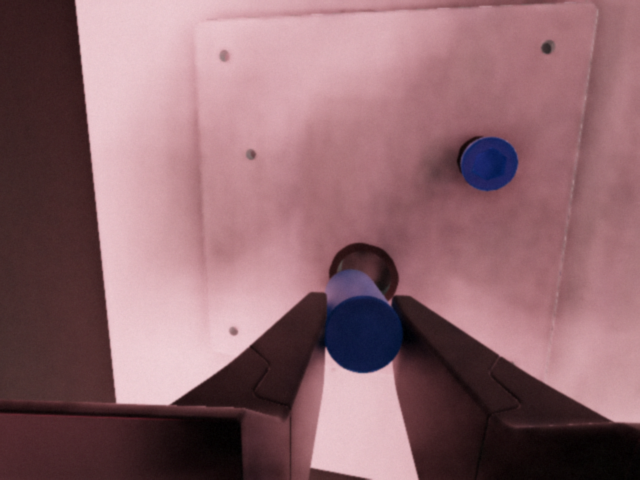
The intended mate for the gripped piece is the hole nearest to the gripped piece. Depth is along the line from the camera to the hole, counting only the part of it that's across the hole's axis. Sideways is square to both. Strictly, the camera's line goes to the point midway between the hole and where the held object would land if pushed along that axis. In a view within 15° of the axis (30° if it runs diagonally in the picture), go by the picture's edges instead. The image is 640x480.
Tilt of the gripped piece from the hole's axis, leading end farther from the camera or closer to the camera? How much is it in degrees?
Farther, 15°
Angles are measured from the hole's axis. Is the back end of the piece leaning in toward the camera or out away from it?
toward
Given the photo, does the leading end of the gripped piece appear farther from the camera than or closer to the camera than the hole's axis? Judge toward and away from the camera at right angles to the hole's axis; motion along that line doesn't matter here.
Farther
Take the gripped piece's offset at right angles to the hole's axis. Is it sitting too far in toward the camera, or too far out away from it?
Too far out away from it
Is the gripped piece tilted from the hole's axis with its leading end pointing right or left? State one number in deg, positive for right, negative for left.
-7
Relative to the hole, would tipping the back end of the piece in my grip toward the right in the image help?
No
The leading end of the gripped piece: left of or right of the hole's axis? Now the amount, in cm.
Left, 0.11 cm
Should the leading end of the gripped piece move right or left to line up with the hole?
Right
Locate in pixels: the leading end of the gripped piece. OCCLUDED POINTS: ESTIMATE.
(350, 294)
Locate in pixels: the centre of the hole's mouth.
(363, 277)
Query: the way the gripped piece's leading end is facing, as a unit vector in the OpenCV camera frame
[0.02, -0.05, 1.00]
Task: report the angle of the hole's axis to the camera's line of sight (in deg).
20°
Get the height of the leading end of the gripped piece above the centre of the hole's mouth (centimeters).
0.37 cm
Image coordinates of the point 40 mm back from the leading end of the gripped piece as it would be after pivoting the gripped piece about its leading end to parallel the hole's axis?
(318, 353)
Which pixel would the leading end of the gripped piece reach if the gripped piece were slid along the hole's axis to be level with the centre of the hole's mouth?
(352, 290)
